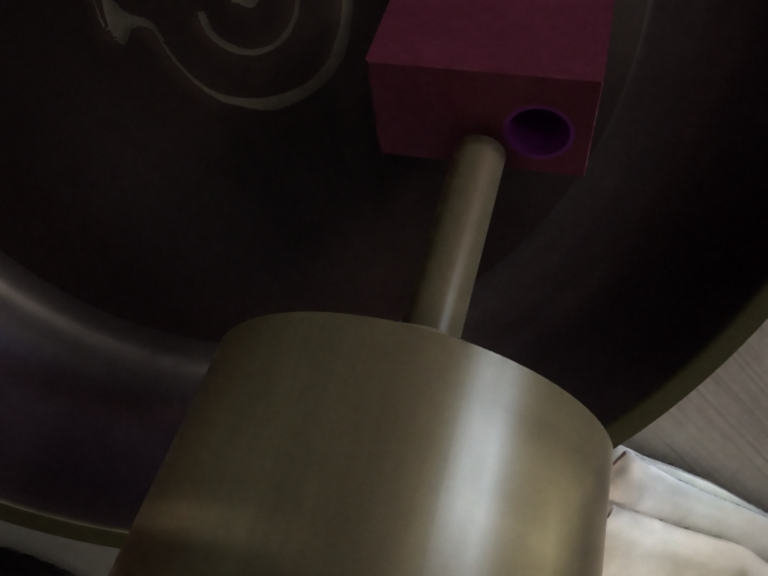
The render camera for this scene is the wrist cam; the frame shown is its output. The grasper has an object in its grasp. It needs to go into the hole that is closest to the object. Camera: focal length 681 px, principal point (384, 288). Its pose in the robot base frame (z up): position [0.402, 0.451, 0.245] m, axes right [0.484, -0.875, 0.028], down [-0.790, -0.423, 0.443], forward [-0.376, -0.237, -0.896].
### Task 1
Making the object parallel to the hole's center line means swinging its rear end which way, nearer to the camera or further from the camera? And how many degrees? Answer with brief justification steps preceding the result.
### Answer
If it were straight, the object would be seen about 46° from end-on
It's seen about 47° from end-on
Its rear end leans 47 - 46 = 1° further from the camera, so its leading end points nearer to the camera
So: Nearer, 1°
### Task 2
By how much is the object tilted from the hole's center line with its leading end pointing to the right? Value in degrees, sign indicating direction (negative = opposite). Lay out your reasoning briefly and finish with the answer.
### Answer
Leading end at (480, 153)
50 mm back along its center line: (416, 382)
If it were straight, that would be at (421, 382)
The difference has a component of 5.1 px to the left
At about 6.37 px/mm, that's 5.1 / 6.37 = 0.8 mm
Its rear end leans asin(0.8 / 50) = 1° that way, so its leading end points to the right
So: +1
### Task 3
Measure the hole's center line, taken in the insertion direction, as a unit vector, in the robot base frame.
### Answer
[0.58, 0.00, -0.82]
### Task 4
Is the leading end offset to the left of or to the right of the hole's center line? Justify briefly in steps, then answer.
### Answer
Leading end at (480, 153), hole at (538, 133)
Gap along the axis ≈ 3.0 mm
Pushed straight in, it lands at (483, 142)
Its miss has a component of 51.6 px to the left
Scale that way ≈ 5.24 px/mm
Offset = 51.6 / 5.24 = 9.8 mm
So: Left
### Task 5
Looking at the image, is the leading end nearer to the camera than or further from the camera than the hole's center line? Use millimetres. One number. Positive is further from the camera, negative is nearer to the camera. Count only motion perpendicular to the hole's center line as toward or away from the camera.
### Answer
+5.3
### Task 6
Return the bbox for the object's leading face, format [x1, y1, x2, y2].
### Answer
[455, 134, 505, 171]
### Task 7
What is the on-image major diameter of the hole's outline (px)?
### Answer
64 px
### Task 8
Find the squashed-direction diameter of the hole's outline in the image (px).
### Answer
46 px
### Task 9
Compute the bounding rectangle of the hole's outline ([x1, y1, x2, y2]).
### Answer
[506, 108, 570, 155]
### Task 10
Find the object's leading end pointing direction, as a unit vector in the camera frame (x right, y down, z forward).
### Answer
[0.27, -0.82, 0.50]
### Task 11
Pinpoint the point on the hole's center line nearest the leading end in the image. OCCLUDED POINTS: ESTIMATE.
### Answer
(535, 144)
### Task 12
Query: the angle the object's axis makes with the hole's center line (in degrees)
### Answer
1°
